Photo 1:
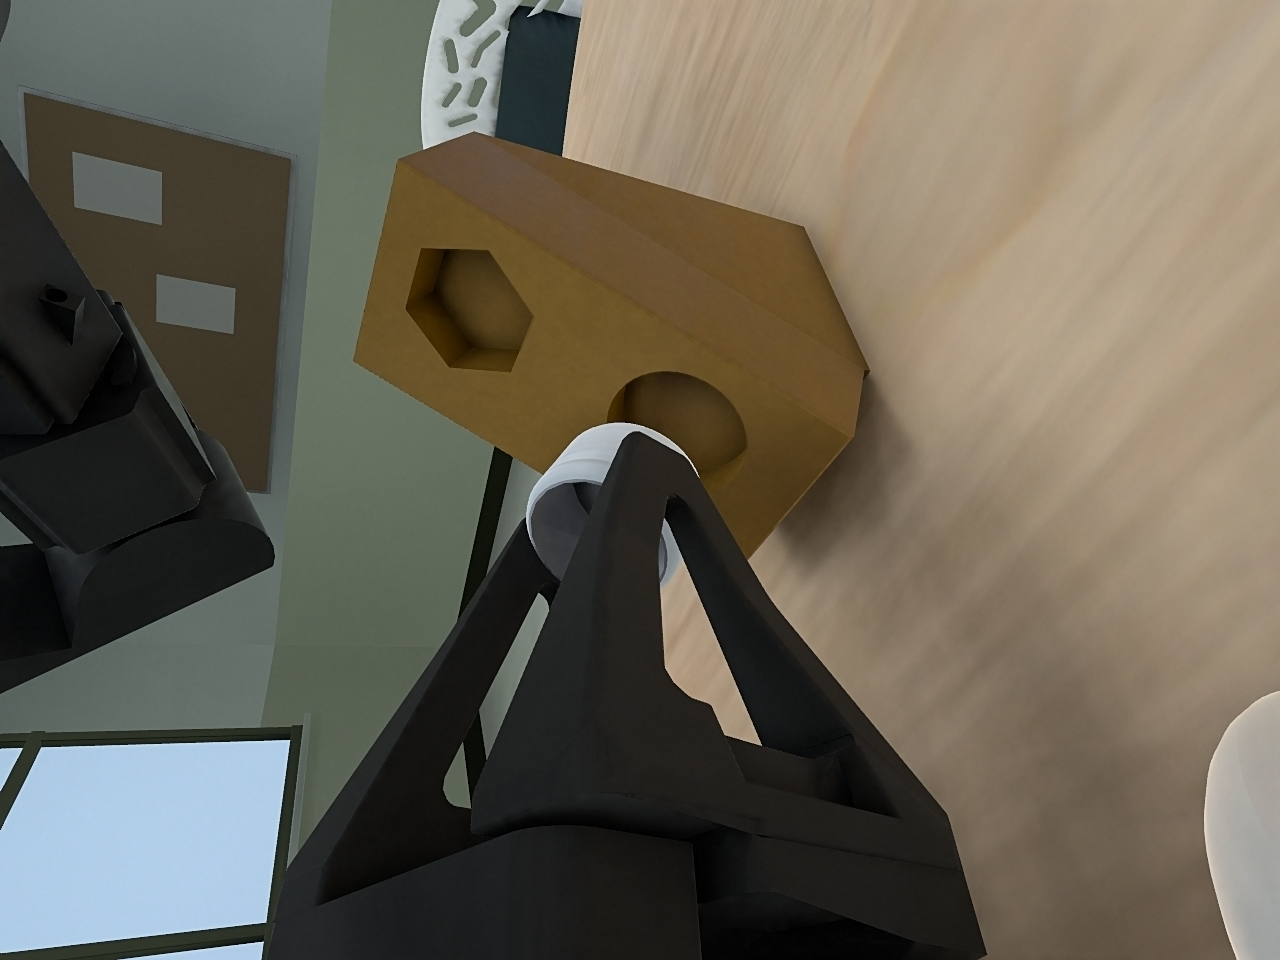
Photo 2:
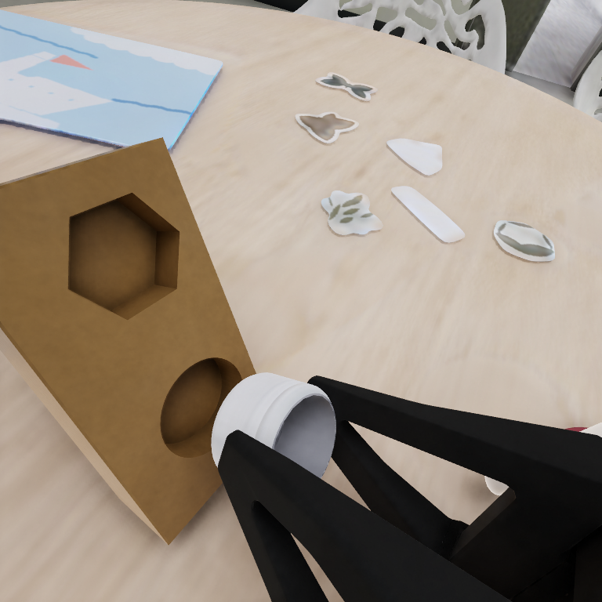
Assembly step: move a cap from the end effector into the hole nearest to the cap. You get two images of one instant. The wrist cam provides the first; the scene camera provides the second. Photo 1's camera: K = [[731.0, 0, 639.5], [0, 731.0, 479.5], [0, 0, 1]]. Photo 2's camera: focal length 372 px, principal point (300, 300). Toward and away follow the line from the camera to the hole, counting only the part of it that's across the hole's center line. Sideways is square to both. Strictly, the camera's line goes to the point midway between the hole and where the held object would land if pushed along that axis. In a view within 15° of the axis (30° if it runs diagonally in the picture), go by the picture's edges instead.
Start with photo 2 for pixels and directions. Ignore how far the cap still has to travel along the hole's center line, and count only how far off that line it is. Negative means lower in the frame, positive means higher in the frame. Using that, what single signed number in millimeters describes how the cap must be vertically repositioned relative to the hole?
-1.3 mm
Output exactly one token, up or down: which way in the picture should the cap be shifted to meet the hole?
down
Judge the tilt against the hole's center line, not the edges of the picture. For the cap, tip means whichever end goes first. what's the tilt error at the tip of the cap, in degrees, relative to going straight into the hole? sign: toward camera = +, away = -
-2°
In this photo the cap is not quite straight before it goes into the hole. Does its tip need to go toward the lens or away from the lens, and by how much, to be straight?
Toward the lens, 2°
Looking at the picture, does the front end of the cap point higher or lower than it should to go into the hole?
lower
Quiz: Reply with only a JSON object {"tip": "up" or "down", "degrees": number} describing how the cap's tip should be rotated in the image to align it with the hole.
{"tip": "up", "degrees": 2}
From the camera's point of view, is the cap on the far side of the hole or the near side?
The near side
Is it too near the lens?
Yes
